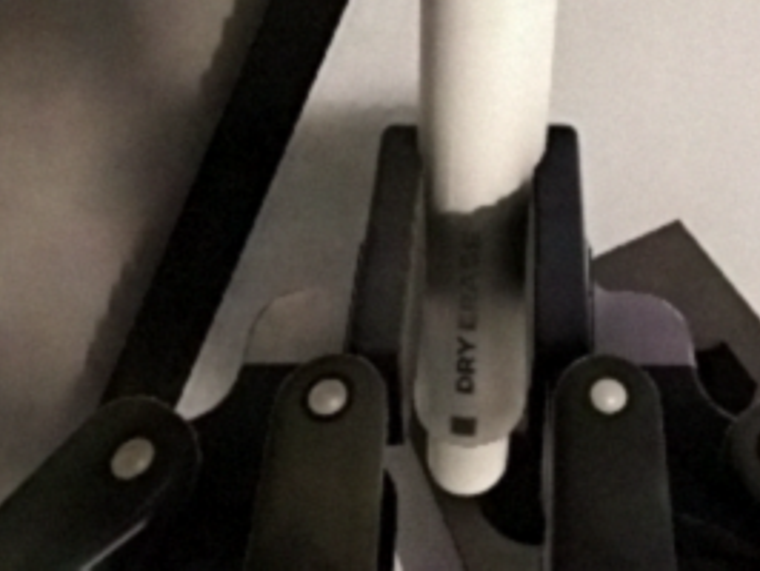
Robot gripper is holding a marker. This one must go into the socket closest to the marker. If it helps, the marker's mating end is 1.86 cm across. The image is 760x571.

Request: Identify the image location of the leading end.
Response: (467,461)

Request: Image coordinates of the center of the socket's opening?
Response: (536,475)

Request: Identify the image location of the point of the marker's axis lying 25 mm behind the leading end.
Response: (472,347)

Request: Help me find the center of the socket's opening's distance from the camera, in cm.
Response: 19.2 cm

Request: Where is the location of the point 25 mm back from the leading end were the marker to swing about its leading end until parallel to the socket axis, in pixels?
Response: (470,372)

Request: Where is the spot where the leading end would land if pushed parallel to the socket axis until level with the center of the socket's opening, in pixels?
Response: (467,473)

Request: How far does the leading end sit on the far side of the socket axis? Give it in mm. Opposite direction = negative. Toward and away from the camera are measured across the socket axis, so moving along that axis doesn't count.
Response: -0.3

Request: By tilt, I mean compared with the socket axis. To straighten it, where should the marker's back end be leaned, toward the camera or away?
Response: It should be leaned toward the camera.

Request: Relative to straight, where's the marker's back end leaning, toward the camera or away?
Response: It's leaning away from the camera.
